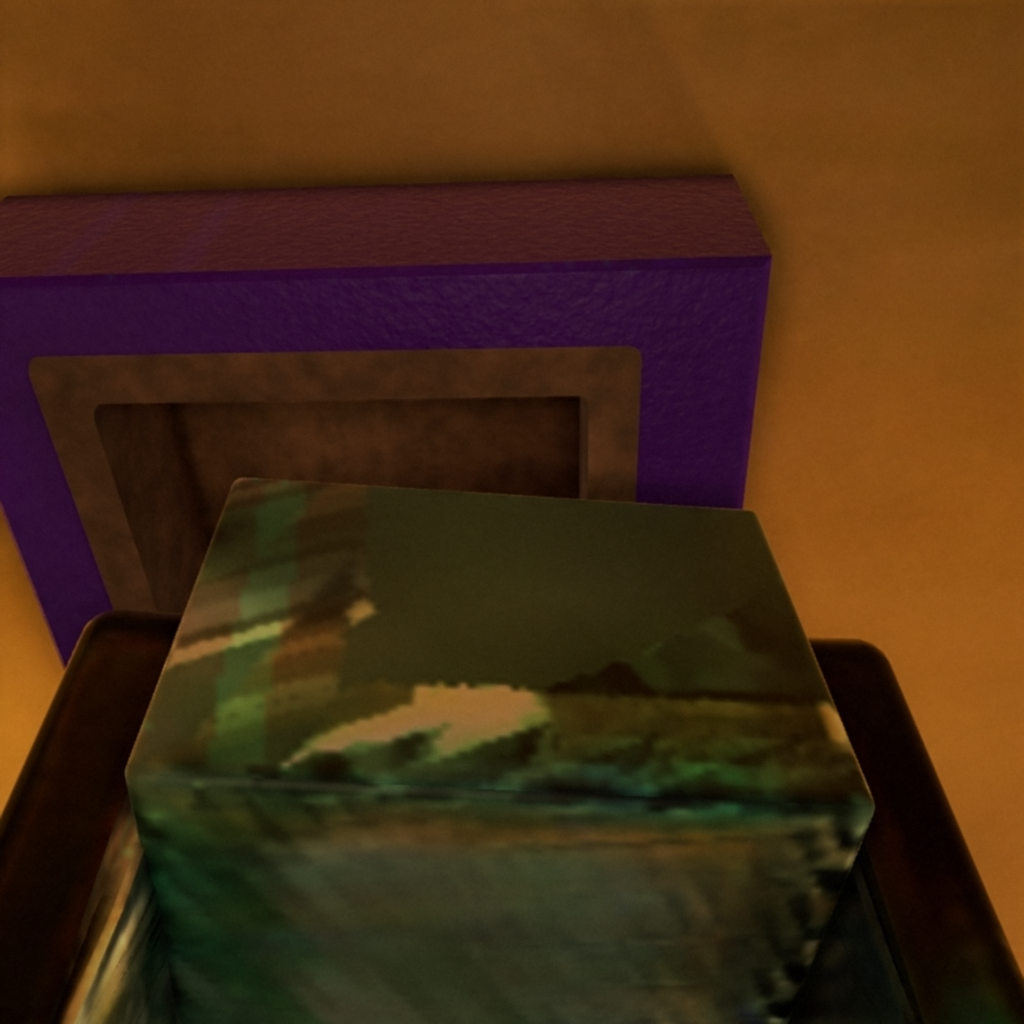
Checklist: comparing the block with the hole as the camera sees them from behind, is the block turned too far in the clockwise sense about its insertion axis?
Yes

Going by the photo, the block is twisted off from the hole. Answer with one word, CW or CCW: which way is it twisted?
CW

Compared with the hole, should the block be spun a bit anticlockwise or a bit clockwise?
anticlockwise

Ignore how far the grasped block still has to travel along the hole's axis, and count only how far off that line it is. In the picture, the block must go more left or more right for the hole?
More left

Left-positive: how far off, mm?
-11.3 mm

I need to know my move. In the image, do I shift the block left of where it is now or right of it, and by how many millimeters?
Left of it, 11.3 mm

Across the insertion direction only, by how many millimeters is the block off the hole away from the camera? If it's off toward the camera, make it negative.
-8.0 mm

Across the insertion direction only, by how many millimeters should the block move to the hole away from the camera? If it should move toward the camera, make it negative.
+8.0 mm
